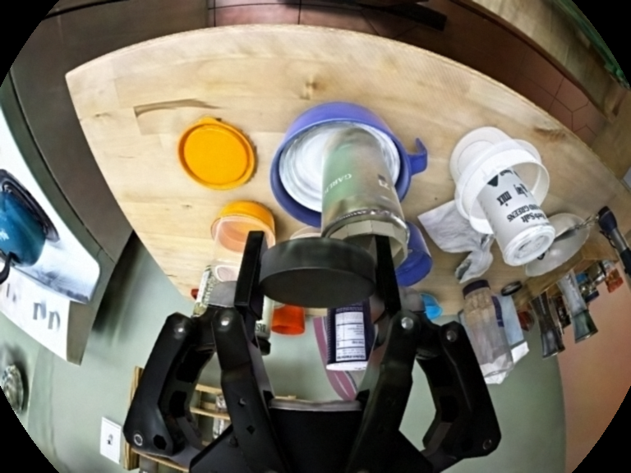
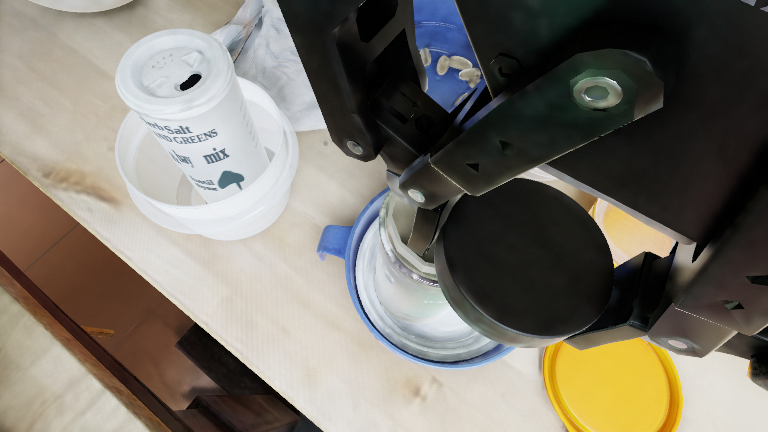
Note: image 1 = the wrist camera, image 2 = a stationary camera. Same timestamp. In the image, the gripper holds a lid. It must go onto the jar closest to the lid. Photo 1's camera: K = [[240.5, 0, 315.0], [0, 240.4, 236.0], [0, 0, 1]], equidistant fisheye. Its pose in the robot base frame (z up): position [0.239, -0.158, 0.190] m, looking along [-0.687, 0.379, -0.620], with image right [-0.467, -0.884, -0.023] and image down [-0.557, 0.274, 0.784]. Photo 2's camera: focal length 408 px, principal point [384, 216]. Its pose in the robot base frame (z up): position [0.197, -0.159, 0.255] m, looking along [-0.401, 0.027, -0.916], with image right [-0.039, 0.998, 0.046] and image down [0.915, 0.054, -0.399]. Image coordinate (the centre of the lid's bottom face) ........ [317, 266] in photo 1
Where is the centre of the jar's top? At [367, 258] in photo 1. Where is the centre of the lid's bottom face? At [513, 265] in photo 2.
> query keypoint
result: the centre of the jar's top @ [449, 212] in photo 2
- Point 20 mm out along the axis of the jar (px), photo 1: [370, 293]
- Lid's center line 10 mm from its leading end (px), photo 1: [317, 287]
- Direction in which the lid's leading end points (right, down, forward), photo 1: [0.02, -0.84, 0.54]
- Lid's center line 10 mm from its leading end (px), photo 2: [526, 252]
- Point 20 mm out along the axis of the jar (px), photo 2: [461, 187]
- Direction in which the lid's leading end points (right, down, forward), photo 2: [-0.09, 0.47, 0.88]
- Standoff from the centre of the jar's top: 12.4 mm
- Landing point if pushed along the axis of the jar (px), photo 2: [501, 275]
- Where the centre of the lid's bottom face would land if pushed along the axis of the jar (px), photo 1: [318, 244]
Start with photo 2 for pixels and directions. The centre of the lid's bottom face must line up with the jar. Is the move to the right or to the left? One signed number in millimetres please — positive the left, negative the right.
16.2
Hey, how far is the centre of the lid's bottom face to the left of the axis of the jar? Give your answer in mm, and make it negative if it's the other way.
-16.2
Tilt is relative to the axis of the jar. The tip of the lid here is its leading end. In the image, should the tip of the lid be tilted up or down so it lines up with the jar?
up
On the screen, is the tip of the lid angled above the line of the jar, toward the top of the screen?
No
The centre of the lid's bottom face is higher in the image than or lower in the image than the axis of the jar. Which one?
Lower
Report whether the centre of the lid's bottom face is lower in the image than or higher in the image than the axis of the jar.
Lower
